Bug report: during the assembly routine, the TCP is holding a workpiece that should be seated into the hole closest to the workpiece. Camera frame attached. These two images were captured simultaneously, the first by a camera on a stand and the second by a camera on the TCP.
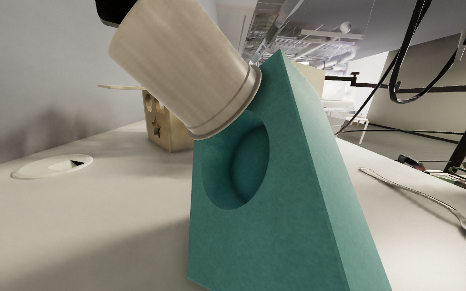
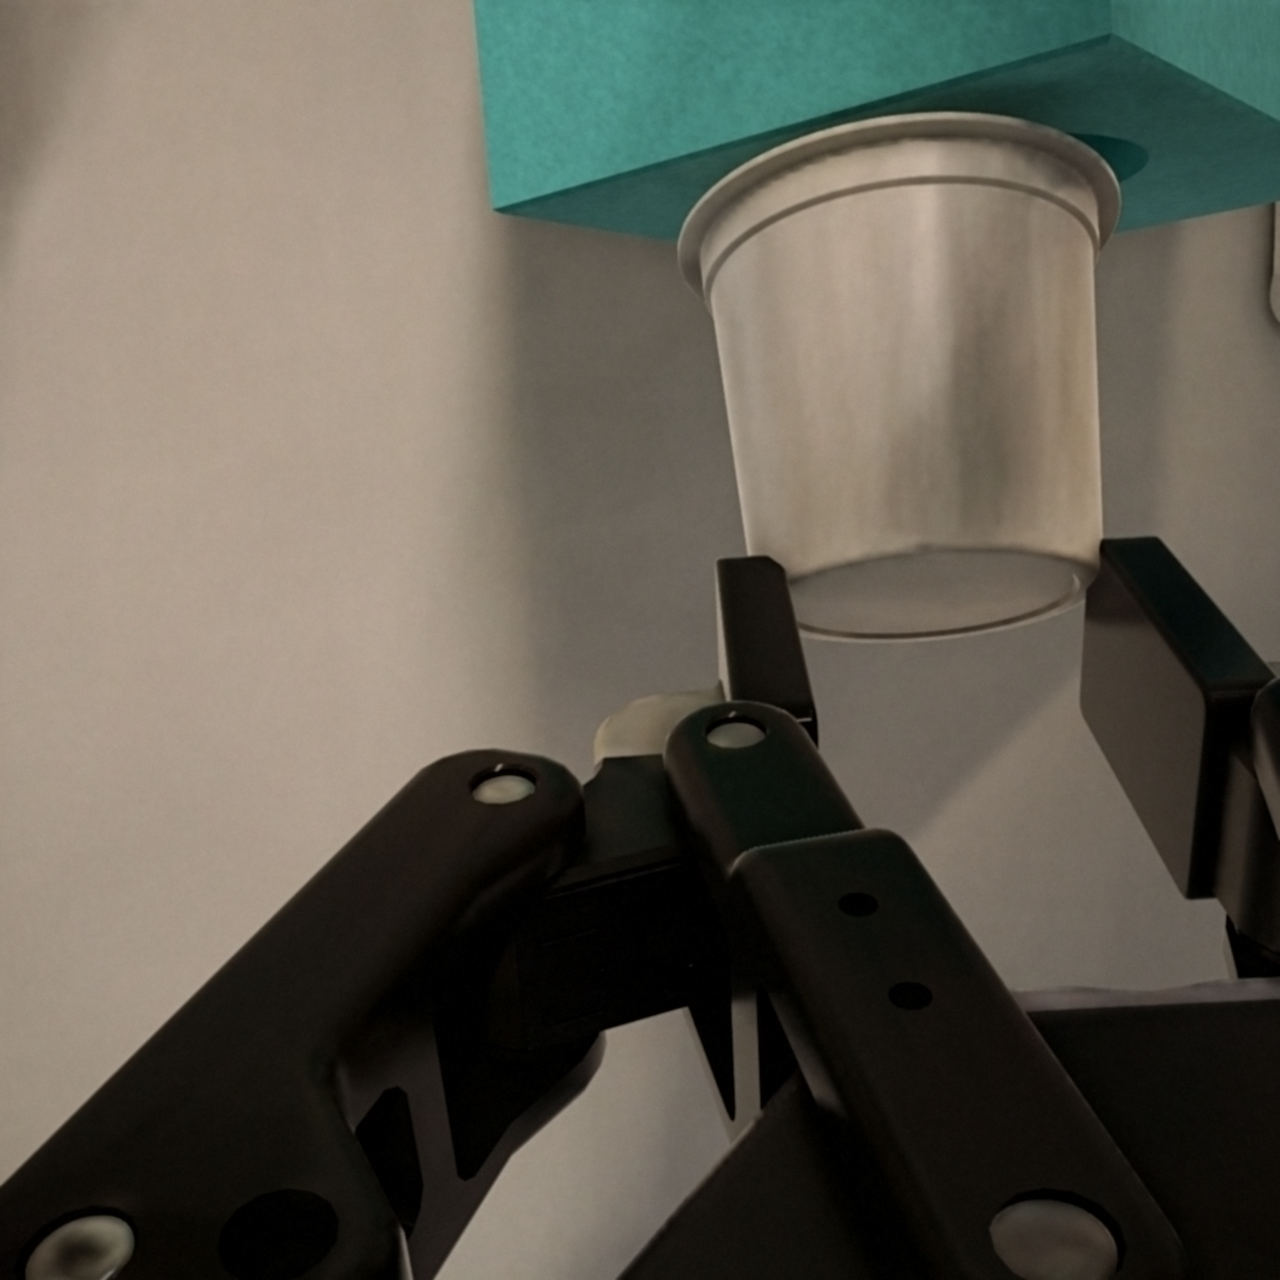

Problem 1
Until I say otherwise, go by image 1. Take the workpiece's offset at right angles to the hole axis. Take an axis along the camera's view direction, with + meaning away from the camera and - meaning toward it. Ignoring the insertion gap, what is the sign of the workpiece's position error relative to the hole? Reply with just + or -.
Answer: +
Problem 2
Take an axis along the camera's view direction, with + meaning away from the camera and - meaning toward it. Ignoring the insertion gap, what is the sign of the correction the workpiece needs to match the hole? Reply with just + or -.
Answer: -
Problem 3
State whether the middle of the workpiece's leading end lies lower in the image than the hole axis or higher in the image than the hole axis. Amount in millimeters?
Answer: 26.4 mm higher
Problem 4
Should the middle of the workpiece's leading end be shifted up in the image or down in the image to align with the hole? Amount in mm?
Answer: 26.4 mm down
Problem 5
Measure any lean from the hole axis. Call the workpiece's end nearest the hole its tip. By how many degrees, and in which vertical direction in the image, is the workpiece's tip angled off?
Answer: 18.2° down
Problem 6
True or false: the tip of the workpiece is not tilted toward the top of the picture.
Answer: True
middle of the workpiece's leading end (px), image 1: (220, 101)
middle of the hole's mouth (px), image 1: (227, 156)
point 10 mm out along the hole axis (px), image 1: (212, 152)
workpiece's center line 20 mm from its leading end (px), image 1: (191, 70)
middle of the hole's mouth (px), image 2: (936, 189)
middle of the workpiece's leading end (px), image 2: (894, 238)
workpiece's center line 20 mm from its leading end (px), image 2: (908, 397)
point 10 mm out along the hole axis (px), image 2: (941, 265)
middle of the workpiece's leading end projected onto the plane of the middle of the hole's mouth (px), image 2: (887, 145)
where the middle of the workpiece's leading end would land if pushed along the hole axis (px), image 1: (234, 108)
